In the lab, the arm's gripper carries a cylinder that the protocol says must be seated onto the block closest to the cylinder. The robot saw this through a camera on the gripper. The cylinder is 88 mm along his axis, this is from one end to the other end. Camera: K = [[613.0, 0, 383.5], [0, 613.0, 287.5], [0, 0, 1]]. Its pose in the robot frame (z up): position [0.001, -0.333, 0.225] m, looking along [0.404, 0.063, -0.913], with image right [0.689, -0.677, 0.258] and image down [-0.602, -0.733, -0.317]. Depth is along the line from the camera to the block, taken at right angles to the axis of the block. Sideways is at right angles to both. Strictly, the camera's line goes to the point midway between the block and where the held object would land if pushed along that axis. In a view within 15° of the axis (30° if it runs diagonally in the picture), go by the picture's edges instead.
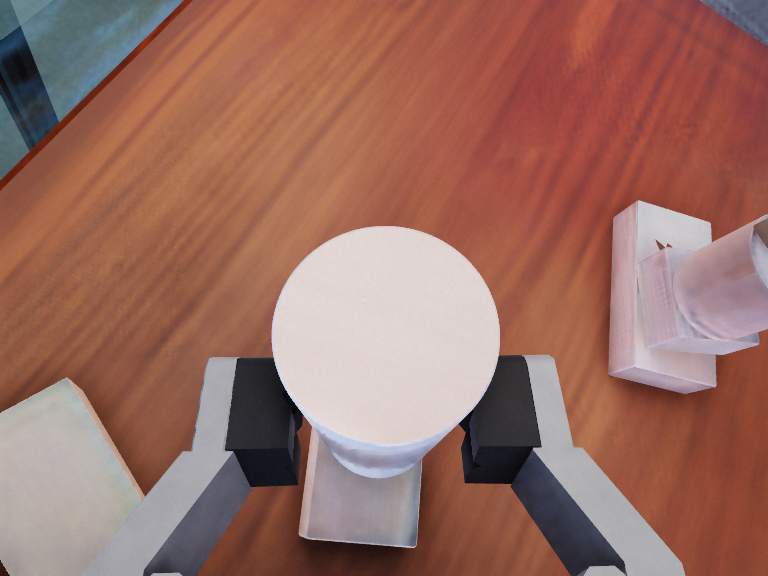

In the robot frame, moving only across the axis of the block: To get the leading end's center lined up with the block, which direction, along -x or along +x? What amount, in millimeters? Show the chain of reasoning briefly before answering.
Move toward the bottom of the picture ≈ 0.2 mm, along [-0.32, -0.95, 0.00]
Move to the far side ≈ -0.6 mm, along [0.95, -0.32, 0.00]
x: 0.2 × -0.32 + -0.6 × 0.95 = -0.6 mm
Answer: 0.6 mm -x

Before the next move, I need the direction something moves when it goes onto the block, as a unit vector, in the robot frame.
[0.00, 0.00, -1.00]

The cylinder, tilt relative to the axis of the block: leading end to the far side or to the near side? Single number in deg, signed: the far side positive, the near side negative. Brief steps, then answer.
Leading end at (378, 419)
50 mm back along its center line: (381, 384)
If it were straight, that would be at (444, 387)
The difference has a component of 52.4 px to the near side
At about 4.95 px/mm, that's 52.4 / 4.95 = 10.6 mm
Its tail end leans asin(10.6 / 50) = 12° that way, so its leading end points to the far side
Answer: +12

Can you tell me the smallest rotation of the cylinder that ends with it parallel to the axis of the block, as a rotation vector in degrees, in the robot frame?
[10, 10, 0]

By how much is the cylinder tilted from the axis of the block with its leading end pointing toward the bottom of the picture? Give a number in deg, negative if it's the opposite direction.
+6

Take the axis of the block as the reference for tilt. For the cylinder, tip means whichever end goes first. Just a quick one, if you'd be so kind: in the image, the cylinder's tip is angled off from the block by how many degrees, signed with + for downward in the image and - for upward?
+6°

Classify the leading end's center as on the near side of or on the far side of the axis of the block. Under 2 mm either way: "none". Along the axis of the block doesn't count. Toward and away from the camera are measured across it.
none

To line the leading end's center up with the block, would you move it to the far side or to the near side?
Near side
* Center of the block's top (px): (373, 422)
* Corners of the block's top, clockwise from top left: (333, 307), (432, 324), (417, 549), (304, 539)
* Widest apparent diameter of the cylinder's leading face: 114 px
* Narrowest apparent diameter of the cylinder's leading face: 112 px
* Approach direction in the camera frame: [-0.26, 0.32, 0.91]
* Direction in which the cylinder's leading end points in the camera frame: [-0.02, 0.34, 0.94]
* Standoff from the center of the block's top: 3.7 mm
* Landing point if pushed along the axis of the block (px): (375, 421)
